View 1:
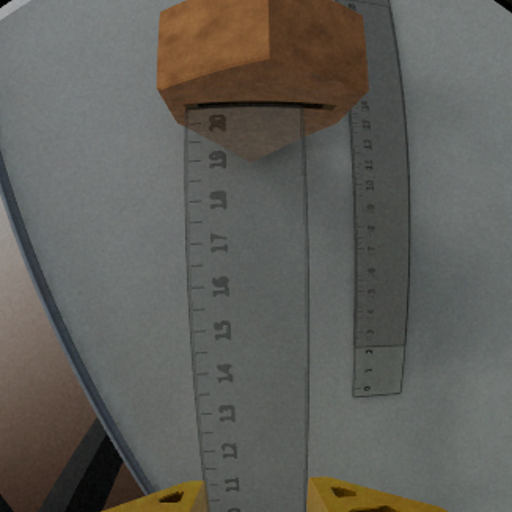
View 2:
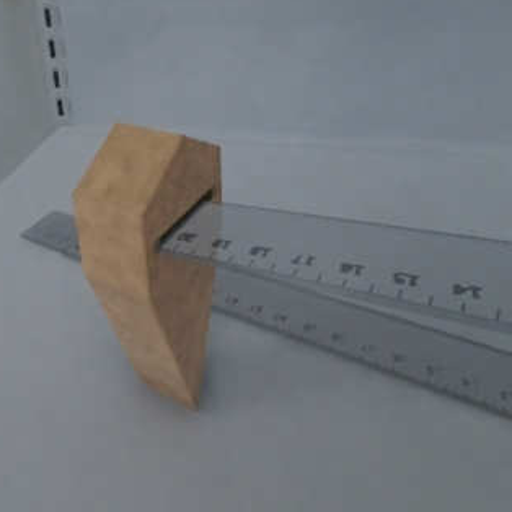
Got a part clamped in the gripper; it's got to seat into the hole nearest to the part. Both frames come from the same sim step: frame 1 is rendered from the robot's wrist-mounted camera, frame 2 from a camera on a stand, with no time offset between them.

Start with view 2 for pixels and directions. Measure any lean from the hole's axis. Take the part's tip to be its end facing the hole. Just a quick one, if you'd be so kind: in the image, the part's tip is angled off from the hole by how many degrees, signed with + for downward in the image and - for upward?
+6.3°
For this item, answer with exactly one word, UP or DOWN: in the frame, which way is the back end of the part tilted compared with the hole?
UP
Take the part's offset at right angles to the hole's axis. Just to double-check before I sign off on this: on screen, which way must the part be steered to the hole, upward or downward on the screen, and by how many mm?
Upward, 3 mm
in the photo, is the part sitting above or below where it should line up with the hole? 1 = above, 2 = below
2
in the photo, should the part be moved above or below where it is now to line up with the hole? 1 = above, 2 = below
1
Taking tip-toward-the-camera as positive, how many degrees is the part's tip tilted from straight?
-4.6 degrees
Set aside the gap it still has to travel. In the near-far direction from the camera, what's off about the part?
It's too near the camera.
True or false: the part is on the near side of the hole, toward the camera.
True
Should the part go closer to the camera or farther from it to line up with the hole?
Farther
